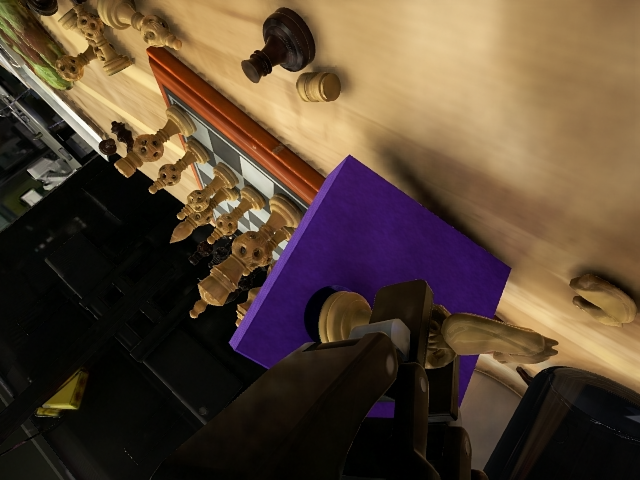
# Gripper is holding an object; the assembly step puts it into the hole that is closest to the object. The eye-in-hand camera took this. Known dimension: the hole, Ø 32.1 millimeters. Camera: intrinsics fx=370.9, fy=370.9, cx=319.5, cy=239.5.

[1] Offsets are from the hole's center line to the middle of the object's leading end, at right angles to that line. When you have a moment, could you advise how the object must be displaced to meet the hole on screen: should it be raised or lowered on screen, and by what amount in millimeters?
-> Raised, 2.7 mm

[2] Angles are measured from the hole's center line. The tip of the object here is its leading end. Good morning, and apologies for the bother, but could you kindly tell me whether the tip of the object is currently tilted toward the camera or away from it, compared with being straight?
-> Toward

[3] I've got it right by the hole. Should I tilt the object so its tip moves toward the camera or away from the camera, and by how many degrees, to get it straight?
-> Tip away from the camera, 26°

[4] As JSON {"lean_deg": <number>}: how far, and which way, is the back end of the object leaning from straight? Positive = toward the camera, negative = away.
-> {"lean_deg": -26}
